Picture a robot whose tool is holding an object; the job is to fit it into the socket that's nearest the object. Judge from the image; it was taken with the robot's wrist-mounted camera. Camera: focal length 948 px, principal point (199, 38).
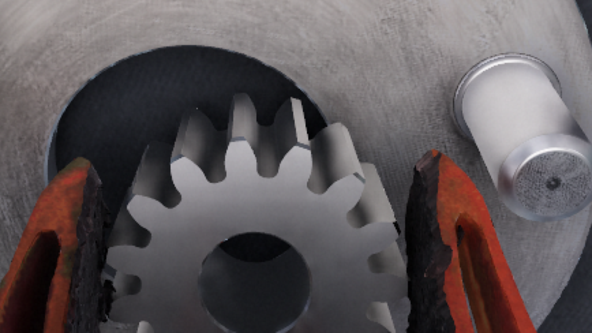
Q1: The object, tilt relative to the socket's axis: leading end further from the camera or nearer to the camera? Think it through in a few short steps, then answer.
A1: If it were straight, the object would be seen about 33° from end-on
It's seen about 21° from end-on
Its back end leans 33 - 21 = 12° nearer to the camera, so its leading end points further from the camera
So: Further
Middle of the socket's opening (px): (192, 182)
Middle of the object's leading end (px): (254, 218)
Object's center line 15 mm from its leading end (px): (254, 255)
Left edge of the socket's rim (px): (45, 174)
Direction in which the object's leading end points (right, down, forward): [0.06, -0.18, 0.98]
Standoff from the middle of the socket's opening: 8.0 mm
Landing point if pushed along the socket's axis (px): (254, 191)
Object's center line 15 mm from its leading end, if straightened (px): (255, 274)
